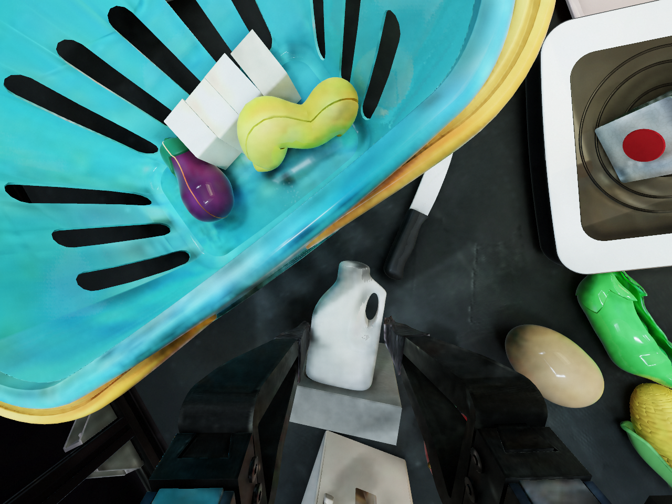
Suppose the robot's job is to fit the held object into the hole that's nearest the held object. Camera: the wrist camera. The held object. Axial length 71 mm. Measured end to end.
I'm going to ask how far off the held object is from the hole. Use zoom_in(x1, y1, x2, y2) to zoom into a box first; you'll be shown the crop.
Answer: zoom_in(240, 220, 450, 430)
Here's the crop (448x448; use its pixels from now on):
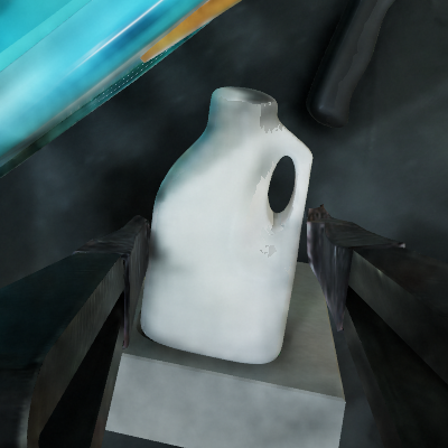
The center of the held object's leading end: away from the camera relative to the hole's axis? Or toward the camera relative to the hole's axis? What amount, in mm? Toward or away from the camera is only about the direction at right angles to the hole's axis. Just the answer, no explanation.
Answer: 3.6 mm toward
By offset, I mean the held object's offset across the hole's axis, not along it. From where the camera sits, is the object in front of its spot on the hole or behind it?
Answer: in front
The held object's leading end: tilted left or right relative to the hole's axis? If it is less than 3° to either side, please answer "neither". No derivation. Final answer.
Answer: neither
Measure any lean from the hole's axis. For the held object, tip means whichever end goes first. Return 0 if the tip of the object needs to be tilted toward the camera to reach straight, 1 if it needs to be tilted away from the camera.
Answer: 0
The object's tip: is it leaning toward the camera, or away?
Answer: away
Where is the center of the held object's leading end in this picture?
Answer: (211, 324)
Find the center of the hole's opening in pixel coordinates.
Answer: (210, 321)
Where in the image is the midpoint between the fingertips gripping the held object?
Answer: (225, 223)
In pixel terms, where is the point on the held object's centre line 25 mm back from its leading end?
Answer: (223, 248)
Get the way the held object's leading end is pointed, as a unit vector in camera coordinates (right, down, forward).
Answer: [-0.13, 0.98, 0.18]
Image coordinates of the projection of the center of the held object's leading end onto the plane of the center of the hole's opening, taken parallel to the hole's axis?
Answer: (211, 328)
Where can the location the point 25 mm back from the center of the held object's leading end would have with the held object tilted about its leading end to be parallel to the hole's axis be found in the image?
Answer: (222, 244)
